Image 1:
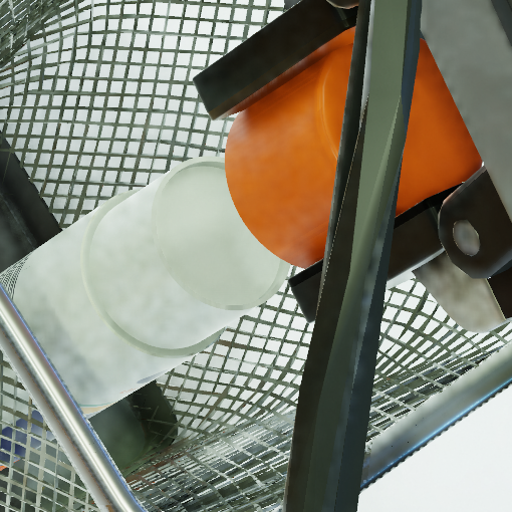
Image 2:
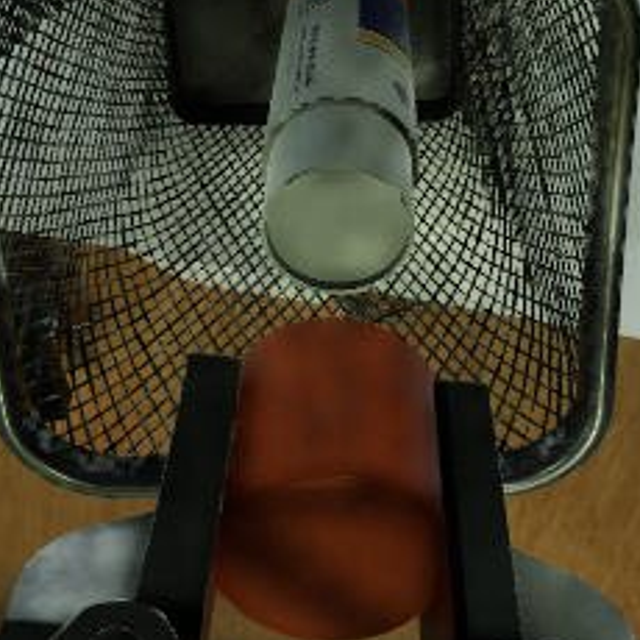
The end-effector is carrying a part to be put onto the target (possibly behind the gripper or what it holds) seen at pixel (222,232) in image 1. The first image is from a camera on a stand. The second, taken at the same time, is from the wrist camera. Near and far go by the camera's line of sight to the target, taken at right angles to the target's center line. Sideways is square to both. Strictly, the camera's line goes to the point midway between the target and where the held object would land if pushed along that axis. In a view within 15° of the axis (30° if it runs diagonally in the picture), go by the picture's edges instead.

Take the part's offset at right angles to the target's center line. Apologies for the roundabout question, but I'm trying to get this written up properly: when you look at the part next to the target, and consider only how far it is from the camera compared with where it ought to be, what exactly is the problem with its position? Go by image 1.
It's too close to the camera

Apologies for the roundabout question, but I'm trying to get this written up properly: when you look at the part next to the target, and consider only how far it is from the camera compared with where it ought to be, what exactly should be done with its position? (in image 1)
Move it farther from the camera

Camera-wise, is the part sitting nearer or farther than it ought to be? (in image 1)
nearer
